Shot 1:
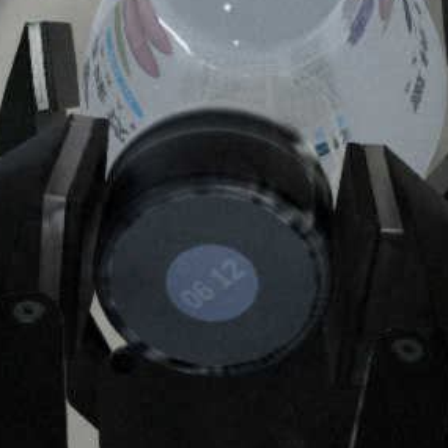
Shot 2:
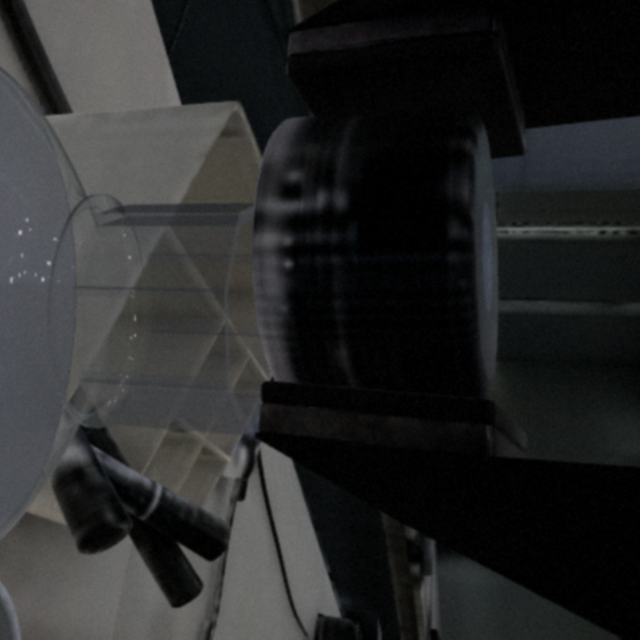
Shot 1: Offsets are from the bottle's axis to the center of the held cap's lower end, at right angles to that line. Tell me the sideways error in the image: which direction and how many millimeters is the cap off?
Left, 6.5 mm
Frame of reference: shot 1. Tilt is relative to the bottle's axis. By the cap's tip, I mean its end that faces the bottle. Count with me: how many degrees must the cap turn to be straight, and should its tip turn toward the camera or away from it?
6 degrees, away from the camera.
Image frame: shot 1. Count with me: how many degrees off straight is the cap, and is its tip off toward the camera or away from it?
6 degrees, toward the camera.
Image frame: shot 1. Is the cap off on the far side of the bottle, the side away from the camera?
No
